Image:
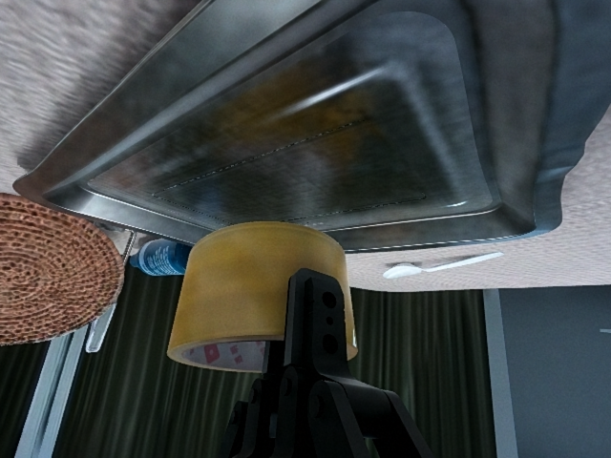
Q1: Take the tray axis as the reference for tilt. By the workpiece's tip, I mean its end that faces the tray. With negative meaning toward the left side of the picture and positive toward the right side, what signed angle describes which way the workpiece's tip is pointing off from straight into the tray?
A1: -3°

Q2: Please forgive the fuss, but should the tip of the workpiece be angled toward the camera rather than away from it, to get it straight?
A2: Yes

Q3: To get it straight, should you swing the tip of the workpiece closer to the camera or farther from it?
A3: closer

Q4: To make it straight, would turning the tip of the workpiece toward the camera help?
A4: Yes

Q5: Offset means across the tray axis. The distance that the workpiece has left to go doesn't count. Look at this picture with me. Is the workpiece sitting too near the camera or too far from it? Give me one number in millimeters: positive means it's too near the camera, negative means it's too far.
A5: -19 mm

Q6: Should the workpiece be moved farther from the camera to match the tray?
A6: No

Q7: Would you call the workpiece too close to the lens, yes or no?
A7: No
